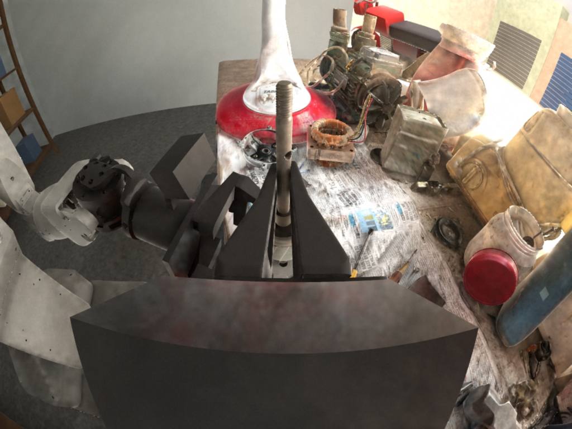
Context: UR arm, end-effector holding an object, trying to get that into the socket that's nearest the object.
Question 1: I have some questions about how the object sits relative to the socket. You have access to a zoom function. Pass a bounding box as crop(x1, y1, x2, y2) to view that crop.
crop(230, 200, 330, 300)
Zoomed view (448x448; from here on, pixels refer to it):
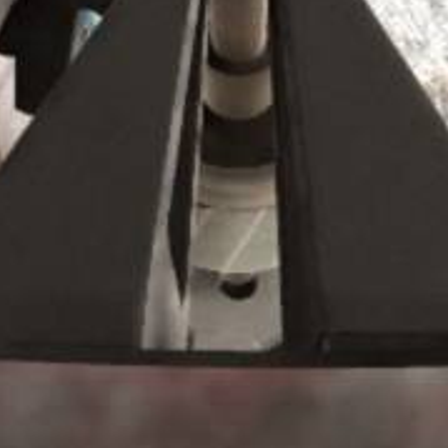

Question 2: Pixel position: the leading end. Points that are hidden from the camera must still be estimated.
(237, 268)

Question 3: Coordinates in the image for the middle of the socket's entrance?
(238, 282)

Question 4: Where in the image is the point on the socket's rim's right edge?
(257, 284)

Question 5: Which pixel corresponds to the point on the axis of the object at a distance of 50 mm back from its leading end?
(238, 139)

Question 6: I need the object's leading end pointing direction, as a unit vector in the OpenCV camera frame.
[-0.01, 0.60, 0.80]

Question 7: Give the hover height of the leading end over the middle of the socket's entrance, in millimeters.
3 mm

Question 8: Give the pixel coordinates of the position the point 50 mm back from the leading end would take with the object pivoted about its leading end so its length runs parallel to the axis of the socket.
(246, 134)

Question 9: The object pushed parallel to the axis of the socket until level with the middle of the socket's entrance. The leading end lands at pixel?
(236, 274)

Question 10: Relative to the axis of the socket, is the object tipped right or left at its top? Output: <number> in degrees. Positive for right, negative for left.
-2

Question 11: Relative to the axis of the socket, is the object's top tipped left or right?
Left

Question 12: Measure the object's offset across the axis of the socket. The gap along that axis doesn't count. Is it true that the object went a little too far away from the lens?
Yes

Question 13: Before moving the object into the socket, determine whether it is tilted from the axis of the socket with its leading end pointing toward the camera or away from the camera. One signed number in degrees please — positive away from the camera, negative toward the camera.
+1
